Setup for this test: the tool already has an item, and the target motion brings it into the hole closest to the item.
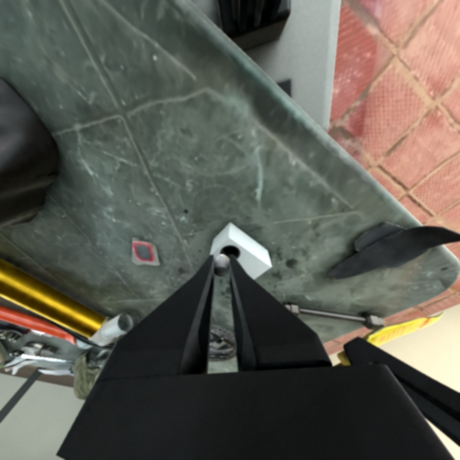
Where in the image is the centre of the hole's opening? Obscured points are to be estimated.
(230, 253)
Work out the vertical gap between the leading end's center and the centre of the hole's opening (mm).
16.4
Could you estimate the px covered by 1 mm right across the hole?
1.1
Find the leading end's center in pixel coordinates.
(222, 257)
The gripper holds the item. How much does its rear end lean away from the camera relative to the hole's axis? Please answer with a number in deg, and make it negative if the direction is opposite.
1
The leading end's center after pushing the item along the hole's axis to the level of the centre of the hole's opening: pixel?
(223, 245)
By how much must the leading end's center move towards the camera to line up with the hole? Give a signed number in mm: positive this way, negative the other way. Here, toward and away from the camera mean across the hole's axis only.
-8.3
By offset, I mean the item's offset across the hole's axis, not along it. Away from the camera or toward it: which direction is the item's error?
Toward the camera.
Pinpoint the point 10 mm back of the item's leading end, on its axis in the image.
(221, 266)
